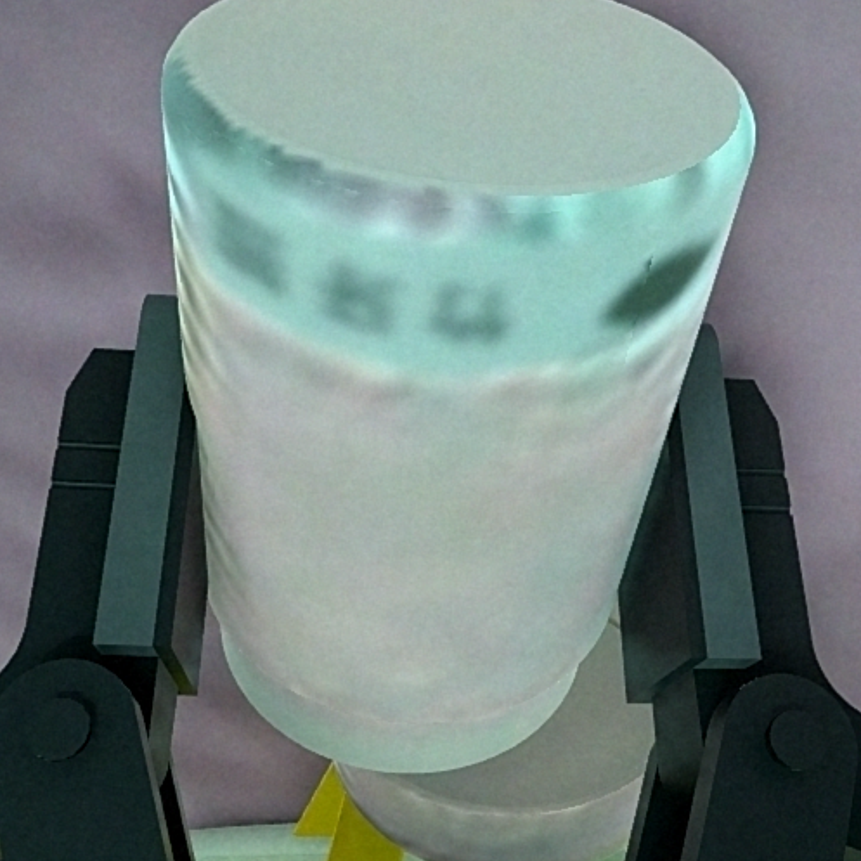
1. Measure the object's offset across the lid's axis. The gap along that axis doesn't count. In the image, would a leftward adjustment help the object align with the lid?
No
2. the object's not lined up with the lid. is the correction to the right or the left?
to the right
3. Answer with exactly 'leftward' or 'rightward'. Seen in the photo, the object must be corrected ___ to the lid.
rightward
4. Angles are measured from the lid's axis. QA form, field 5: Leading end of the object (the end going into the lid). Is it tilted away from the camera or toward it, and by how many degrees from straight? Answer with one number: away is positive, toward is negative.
6°
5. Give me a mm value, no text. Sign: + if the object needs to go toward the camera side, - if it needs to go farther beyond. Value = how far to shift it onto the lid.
0.8
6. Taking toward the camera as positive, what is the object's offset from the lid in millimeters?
-0.8 mm
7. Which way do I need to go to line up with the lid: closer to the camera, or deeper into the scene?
Closer to the camera.
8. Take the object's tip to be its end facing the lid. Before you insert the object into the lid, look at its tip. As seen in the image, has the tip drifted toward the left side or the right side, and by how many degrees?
The left side, 8 degrees
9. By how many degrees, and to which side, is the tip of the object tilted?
8° to the left
